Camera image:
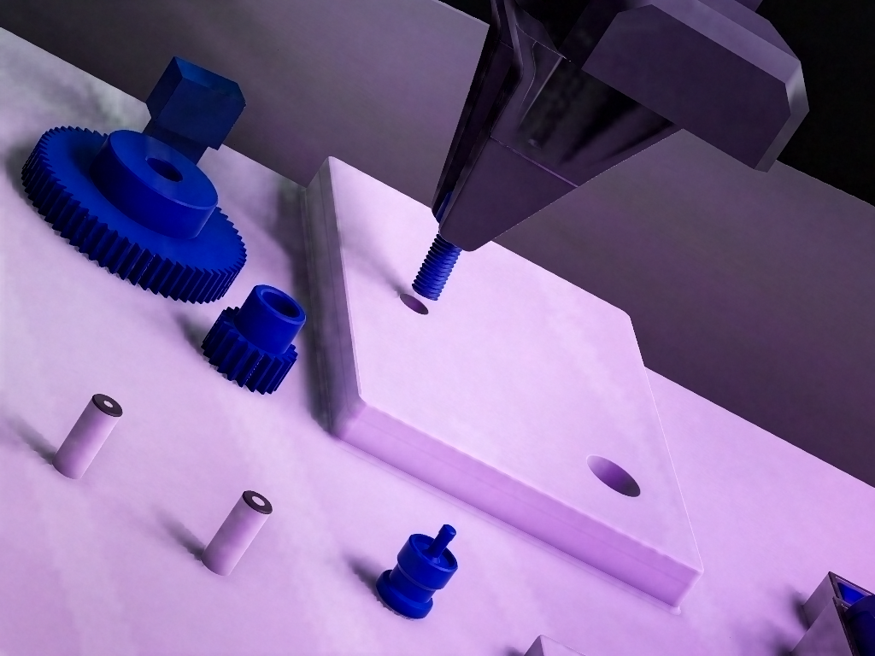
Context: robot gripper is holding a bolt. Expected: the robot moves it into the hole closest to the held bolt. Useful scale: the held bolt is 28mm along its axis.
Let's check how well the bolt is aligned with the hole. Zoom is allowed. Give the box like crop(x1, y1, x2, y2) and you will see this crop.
crop(370, 210, 500, 340)
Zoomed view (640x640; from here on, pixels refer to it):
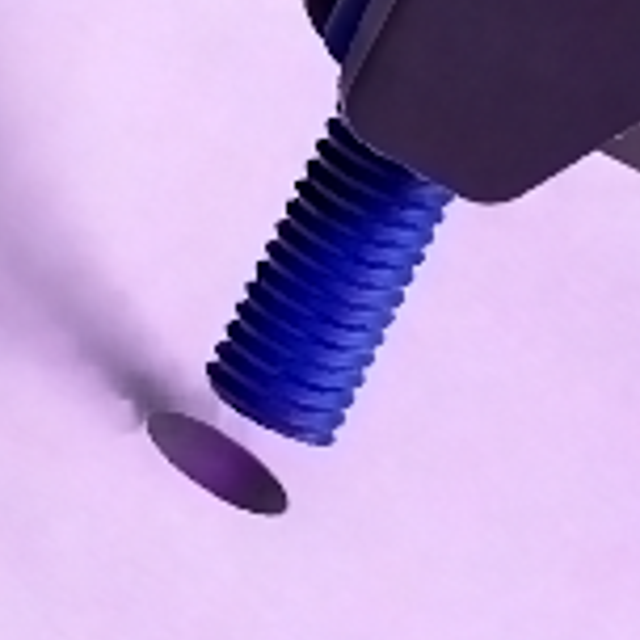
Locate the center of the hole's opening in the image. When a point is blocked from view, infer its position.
(218,461)
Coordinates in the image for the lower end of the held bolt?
(267,408)
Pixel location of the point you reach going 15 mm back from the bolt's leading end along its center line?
(386,174)
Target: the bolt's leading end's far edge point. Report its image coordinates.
(280,391)
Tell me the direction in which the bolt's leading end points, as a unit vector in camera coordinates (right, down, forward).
[-0.44, 0.85, 0.29]
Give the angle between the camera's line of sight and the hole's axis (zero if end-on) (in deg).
70 deg
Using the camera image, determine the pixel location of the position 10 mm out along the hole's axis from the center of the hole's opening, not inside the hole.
(313,320)
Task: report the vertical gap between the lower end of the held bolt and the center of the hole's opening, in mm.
4.0 mm
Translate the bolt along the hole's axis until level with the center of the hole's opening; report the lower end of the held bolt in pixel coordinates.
(229,465)
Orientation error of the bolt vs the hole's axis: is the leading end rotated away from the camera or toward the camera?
Toward
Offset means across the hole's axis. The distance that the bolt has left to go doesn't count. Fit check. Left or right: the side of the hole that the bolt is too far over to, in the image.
Right
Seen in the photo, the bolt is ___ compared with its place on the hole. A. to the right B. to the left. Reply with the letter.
A
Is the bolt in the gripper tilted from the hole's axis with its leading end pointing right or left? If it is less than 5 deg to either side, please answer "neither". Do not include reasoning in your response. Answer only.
Right
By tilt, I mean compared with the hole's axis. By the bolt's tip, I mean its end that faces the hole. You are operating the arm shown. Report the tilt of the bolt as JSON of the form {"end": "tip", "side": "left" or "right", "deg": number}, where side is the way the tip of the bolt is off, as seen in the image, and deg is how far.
{"end": "tip", "side": "right", "deg": 7}
